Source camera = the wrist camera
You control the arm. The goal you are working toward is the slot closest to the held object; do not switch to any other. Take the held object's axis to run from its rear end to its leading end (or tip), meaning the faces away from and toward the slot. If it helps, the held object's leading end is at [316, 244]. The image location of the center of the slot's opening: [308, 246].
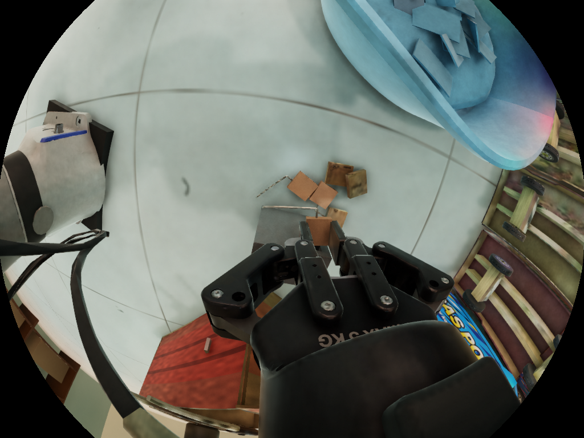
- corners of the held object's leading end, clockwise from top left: [304, 242], [327, 242], [328, 245], [304, 245]
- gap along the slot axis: 4.8 mm

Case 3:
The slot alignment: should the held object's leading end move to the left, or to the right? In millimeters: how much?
left, 6.2 mm

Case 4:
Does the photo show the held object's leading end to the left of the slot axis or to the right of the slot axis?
right
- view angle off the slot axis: 60.3 degrees
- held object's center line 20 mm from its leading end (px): [318, 223]

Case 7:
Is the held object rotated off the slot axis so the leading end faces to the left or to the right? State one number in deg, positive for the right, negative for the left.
13.9

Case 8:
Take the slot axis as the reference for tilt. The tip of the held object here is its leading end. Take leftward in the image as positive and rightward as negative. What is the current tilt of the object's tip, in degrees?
-13.9°
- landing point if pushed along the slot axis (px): [314, 248]
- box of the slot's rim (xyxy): [294, 240, 321, 251]
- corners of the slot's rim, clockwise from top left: [294, 240], [320, 245], [321, 251], [295, 246]
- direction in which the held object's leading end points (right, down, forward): [-0.03, 0.92, 0.39]
